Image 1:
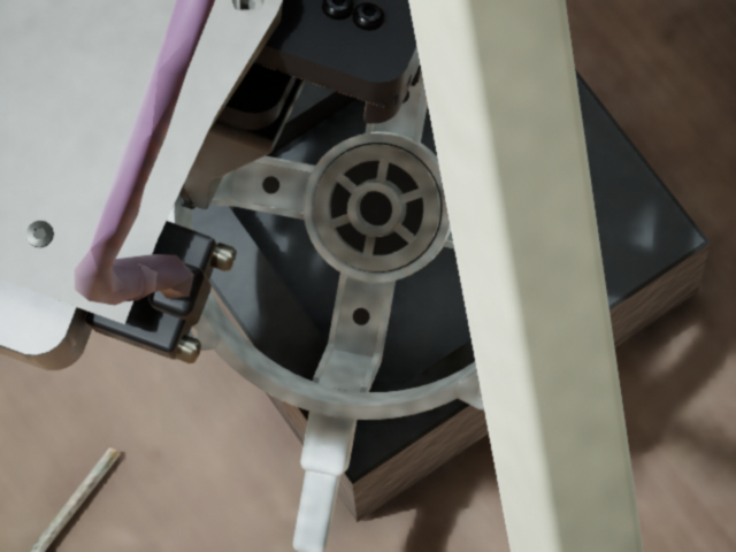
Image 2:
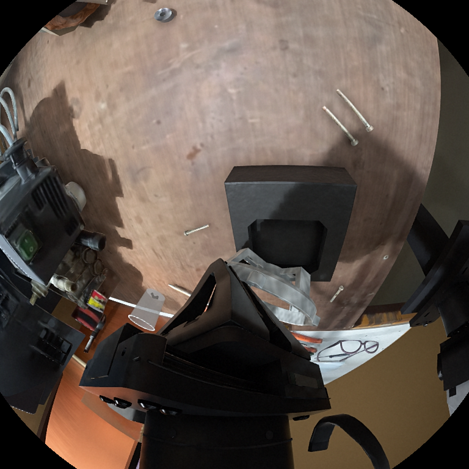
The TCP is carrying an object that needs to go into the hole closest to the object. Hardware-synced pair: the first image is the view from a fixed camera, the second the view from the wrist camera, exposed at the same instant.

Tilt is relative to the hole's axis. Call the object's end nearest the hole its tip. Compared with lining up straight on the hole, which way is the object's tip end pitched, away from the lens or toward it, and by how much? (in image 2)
Toward the lens, 16°
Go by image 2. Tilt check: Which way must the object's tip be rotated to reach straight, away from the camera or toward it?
The tip must be rotated 16° away from the camera.
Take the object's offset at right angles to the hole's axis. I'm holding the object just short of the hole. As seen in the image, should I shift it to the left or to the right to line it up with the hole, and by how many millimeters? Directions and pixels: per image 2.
To the right, 9.3 mm
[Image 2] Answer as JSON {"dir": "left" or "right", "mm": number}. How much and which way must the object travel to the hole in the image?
{"dir": "right", "mm": 9.3}
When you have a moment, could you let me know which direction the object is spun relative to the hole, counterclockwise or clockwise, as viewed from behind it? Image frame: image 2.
Clockwise
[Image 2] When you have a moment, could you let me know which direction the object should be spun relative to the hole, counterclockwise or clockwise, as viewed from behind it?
Counterclockwise
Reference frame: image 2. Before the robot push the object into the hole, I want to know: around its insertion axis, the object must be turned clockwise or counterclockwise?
Counterclockwise
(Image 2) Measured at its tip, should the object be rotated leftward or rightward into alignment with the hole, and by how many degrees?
Leftward, 19°
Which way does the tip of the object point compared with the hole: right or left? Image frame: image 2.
Right
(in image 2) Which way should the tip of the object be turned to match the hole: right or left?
Left
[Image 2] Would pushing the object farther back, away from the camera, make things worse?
Yes
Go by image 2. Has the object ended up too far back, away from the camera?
Yes
